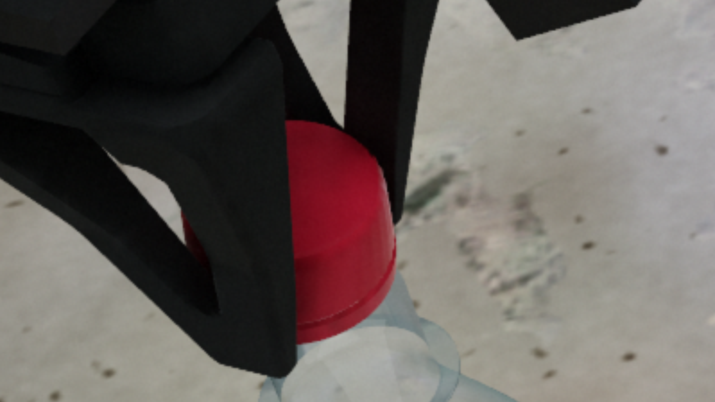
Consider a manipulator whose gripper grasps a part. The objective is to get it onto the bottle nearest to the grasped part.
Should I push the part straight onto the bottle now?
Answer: Not yet. Tilt the part's back end 8.6° to the left and 11.2° away from the viewer, pivoting on its bottom. Shift the part 2.7 mm to the right and 3.0 mm toward the viewer. Then push it straight on.

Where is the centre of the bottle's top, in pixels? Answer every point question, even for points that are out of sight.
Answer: [328, 307]

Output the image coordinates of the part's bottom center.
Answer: [294, 268]

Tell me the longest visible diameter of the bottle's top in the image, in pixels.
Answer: 160

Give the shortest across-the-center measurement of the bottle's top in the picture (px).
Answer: 96

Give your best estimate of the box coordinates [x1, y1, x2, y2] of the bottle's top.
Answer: [251, 254, 406, 362]

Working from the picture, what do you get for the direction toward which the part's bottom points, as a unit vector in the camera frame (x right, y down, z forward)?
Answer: [0.05, 0.66, 0.75]

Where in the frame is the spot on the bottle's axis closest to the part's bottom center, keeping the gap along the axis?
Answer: [315, 273]

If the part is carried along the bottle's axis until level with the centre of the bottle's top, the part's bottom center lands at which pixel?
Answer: [308, 303]
